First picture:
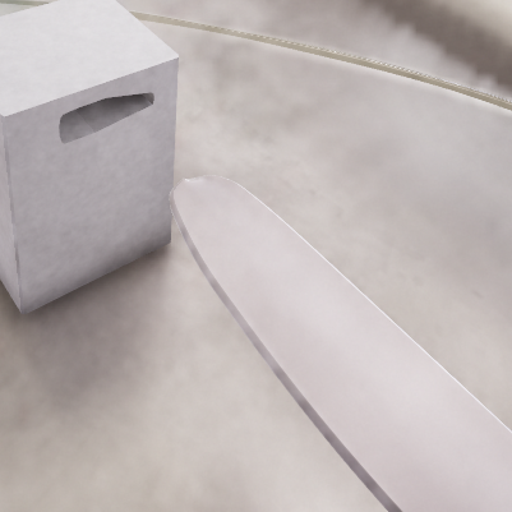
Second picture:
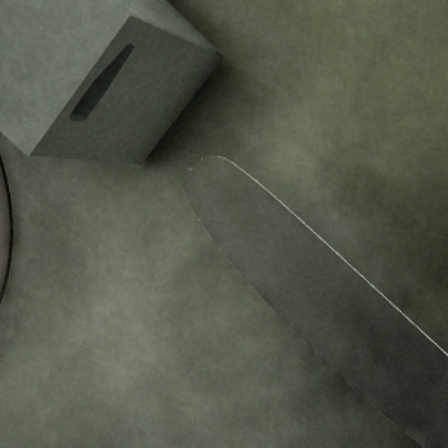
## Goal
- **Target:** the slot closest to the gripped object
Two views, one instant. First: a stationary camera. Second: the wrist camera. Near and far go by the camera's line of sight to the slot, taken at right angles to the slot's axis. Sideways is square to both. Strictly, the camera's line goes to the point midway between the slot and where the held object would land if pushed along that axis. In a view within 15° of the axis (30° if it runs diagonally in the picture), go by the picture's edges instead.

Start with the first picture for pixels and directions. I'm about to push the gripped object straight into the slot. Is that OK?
Yes. It's lined up and straight, so guide it straight in.
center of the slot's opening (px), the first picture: (108, 112)
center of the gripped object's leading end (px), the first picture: (184, 179)
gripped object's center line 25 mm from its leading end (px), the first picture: (285, 280)
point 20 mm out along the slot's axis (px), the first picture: (167, 175)
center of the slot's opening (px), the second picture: (102, 83)
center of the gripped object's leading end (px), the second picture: (189, 166)
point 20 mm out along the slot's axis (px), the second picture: (176, 153)
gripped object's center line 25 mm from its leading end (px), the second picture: (281, 251)
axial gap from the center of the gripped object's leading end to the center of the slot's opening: 24 mm
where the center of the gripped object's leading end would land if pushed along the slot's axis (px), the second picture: (97, 80)
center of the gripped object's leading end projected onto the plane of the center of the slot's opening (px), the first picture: (110, 101)
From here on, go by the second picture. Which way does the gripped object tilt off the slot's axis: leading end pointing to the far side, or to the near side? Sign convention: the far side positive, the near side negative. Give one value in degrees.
1.0
